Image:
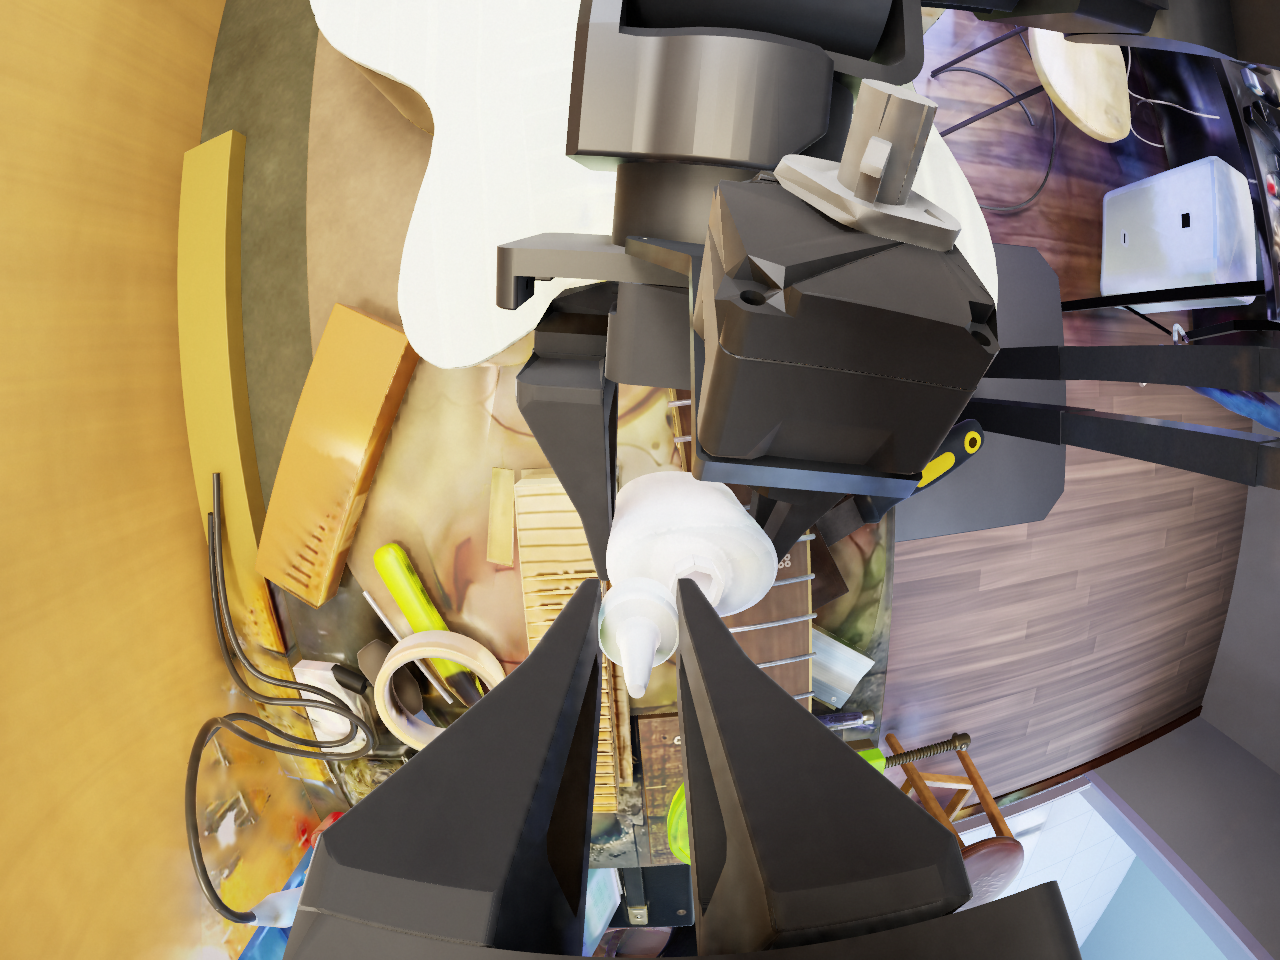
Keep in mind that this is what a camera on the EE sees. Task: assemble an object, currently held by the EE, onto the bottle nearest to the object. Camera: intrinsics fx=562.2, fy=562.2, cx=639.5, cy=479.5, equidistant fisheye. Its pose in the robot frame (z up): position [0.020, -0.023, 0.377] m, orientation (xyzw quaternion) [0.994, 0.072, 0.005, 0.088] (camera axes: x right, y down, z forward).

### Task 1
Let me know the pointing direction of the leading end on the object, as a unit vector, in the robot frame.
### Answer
[0.02, -0.08, -1.00]

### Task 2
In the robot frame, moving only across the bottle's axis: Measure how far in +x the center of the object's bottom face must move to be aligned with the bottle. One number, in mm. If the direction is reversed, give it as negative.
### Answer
13.1

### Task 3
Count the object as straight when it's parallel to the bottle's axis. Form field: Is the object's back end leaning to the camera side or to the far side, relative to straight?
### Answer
The back end leans 5° to the camera side.

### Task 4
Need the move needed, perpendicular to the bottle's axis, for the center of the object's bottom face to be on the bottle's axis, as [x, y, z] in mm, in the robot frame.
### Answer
[13.1, 2.6, 0.0]

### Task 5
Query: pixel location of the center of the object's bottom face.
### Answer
(638, 614)

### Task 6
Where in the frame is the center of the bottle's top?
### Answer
(697, 589)

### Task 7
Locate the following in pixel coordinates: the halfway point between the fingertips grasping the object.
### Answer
(638, 601)

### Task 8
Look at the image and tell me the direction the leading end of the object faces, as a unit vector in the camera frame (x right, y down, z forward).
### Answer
[0.01, -0.09, 1.00]

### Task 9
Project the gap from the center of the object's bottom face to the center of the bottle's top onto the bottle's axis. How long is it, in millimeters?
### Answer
12.7 mm

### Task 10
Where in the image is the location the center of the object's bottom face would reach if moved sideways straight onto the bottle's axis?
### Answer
(703, 611)

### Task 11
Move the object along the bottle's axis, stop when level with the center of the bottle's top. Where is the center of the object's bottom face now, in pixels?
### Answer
(639, 592)
